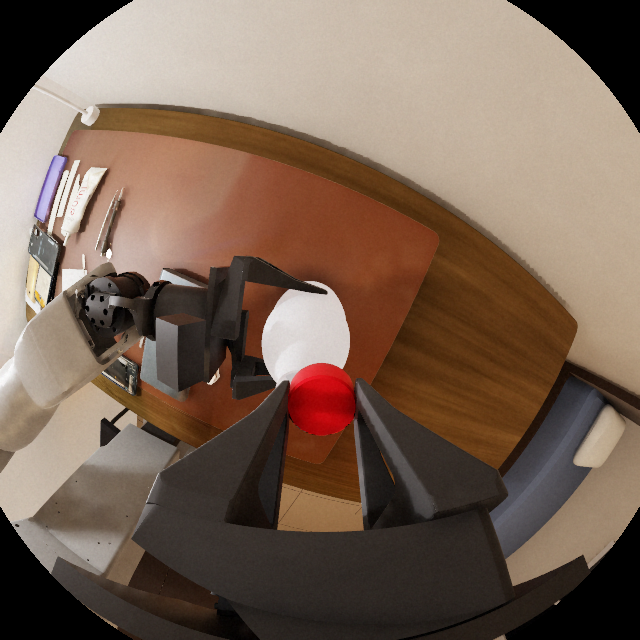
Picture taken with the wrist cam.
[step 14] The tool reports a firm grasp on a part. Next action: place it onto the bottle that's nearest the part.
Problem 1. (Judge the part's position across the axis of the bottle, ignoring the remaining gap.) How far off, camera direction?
4 mm too close to the camera.

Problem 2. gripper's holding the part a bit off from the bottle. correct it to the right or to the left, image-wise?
to the left

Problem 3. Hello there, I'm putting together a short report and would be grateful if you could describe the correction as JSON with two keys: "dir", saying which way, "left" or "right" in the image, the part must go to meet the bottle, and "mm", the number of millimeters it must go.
{"dir": "left", "mm": 11}

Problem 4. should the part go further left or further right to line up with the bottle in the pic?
further left
